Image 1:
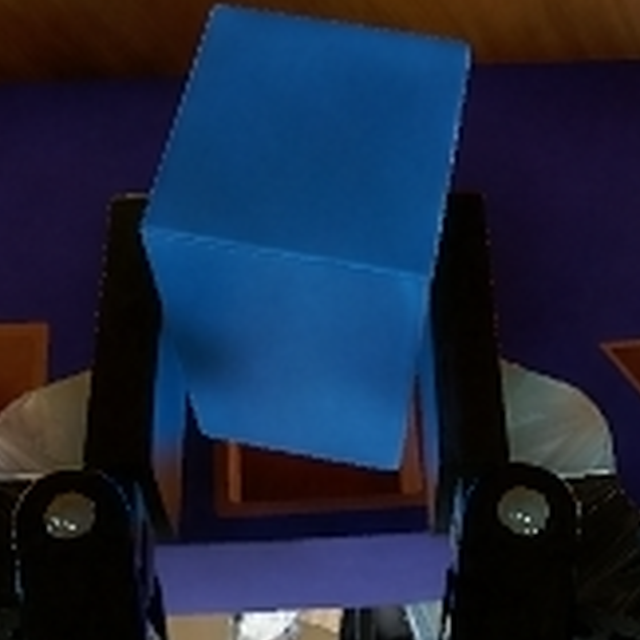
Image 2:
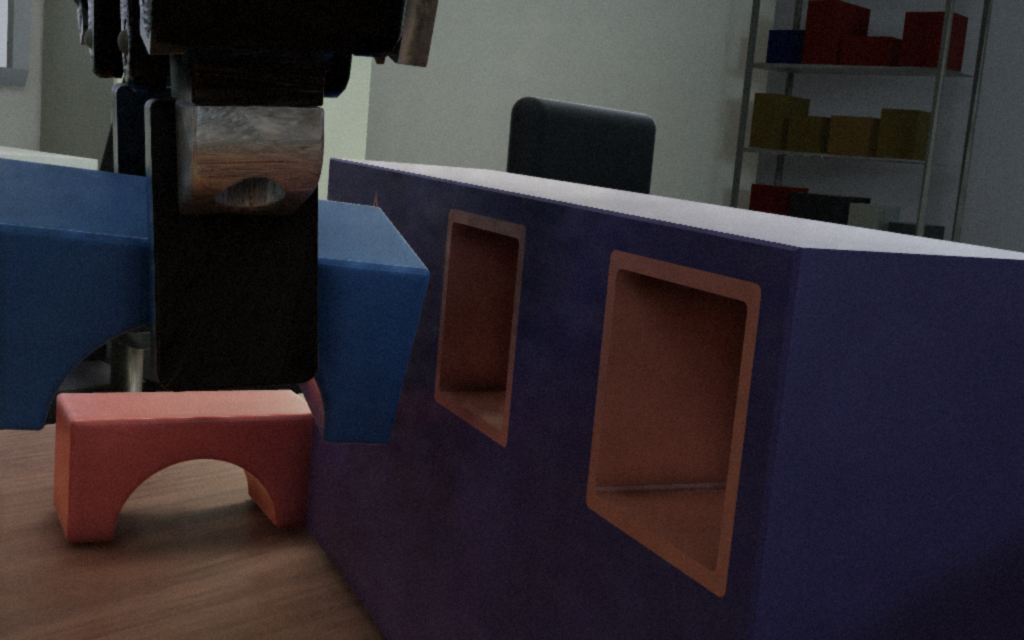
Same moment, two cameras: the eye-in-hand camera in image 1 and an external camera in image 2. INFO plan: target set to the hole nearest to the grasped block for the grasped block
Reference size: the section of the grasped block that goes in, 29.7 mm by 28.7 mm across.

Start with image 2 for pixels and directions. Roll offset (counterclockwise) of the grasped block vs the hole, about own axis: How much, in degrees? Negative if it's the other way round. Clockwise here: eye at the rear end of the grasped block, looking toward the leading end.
-15

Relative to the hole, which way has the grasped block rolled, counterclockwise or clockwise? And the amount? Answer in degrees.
Clockwise, 15°

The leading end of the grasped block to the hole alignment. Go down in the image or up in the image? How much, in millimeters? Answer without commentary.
Up, 0.6 mm

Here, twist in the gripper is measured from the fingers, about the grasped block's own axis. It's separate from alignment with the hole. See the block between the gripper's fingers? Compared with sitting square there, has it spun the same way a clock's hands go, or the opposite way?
It has spun the same way as a clock's hands, by 12°.

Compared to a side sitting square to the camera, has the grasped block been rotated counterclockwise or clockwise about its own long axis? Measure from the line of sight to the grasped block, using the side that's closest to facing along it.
Clockwise

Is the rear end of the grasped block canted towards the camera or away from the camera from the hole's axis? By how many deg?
Towards, 2°

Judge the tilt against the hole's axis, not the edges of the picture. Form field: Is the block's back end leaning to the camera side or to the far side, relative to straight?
The back end leans 2° to the camera side.

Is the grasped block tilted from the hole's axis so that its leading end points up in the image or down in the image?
Down

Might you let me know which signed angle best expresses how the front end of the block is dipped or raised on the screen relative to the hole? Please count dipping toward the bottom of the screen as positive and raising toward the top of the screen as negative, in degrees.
+4°

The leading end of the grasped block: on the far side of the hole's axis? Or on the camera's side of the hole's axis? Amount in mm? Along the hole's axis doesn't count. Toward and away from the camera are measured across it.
0.0 mm

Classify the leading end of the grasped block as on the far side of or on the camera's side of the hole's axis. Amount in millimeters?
0.0 mm
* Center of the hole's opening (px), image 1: [320, 408]
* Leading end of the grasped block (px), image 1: [319, 361]
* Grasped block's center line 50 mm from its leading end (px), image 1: [313, 183]
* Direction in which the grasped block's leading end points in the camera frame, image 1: [-0.01, 0.55, 0.84]
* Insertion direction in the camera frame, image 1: [-0.02, 0.60, 0.80]
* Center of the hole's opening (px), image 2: [476, 320]
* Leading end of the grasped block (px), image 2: [385, 322]
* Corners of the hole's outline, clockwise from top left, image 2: [452, 220], [519, 239], [502, 432], [438, 390]
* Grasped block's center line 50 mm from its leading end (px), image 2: [51, 292]
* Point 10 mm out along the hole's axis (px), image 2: [418, 319]
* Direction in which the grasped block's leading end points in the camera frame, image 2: [0.90, 0.09, 0.42]
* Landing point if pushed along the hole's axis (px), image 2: [475, 324]
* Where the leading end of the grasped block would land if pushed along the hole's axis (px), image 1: [319, 405]

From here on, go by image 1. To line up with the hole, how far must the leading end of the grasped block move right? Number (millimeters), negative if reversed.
0.1

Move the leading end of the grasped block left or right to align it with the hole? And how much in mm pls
Right, 0.1 mm
